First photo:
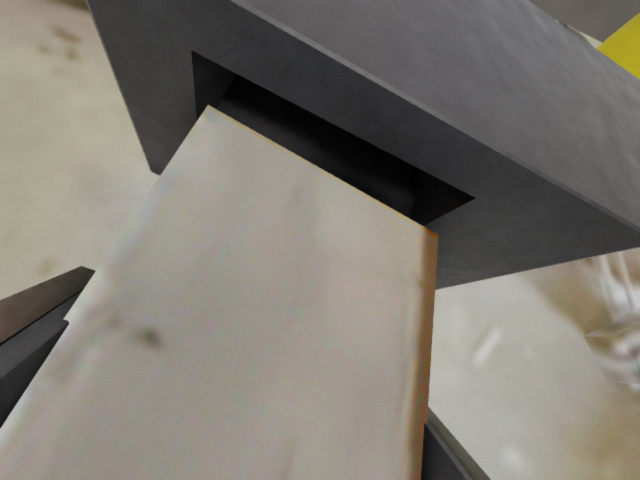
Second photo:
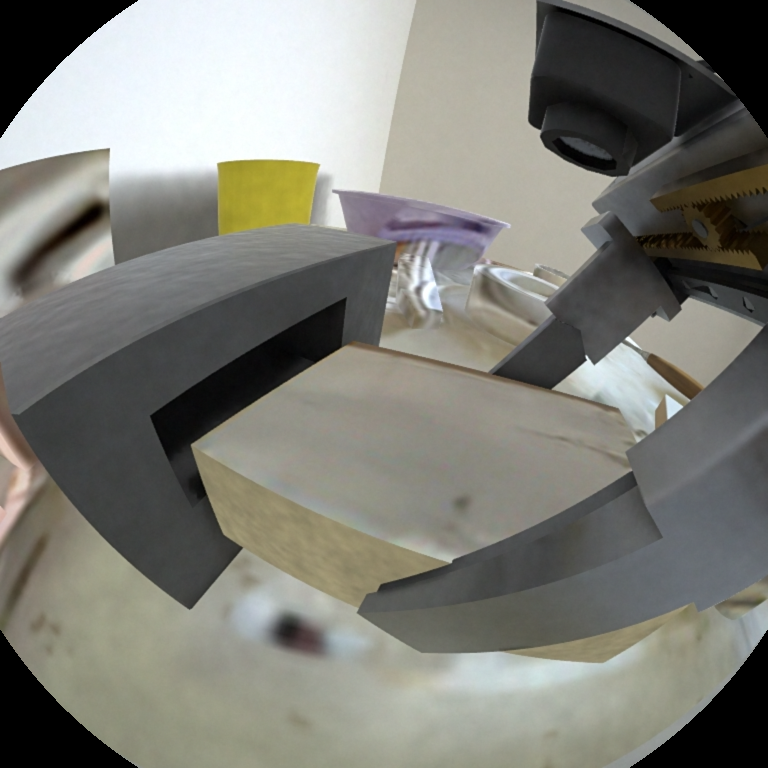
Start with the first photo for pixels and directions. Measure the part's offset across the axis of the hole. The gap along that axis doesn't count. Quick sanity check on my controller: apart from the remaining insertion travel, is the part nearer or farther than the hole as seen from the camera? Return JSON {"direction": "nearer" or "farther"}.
{"direction": "farther"}
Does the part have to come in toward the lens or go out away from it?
in
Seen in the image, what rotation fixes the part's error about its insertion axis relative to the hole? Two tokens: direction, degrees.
anticlockwise 6
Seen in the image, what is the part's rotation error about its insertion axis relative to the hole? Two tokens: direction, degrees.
clockwise 6
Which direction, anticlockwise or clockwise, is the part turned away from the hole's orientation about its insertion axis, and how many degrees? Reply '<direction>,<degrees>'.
clockwise,6
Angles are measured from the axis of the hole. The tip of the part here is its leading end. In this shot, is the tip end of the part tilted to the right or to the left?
It's tilted to the left.
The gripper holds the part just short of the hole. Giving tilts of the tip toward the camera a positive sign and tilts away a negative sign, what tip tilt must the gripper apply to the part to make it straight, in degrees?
+7°
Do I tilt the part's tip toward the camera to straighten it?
Yes.
